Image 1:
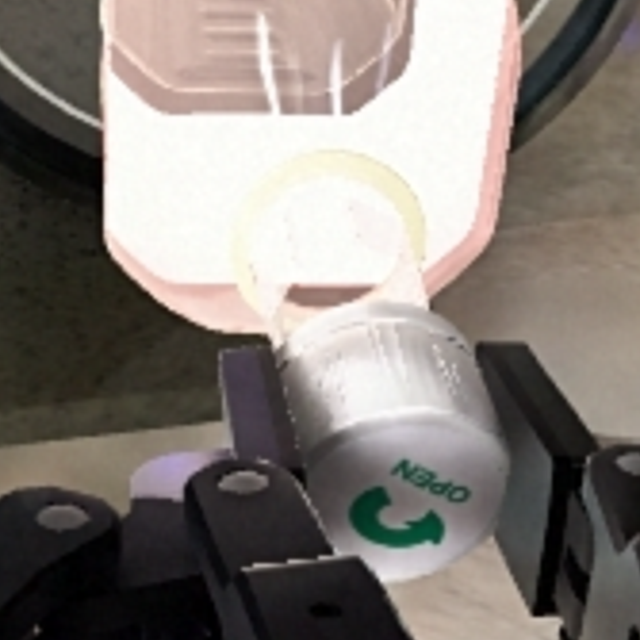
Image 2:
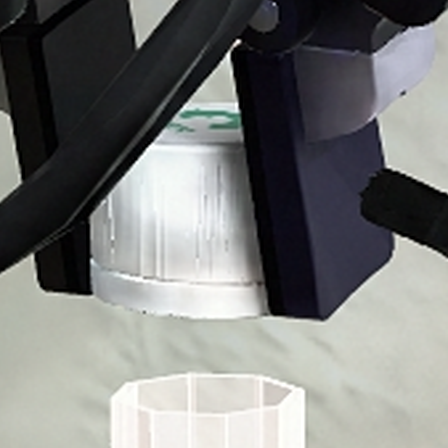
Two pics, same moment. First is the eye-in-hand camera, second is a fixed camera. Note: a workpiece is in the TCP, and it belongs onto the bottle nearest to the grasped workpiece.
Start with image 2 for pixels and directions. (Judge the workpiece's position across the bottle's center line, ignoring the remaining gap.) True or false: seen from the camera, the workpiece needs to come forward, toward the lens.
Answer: True
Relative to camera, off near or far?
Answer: Far
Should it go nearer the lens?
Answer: Yes
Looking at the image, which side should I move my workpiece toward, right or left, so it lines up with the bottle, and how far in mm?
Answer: Left, 1.0 mm
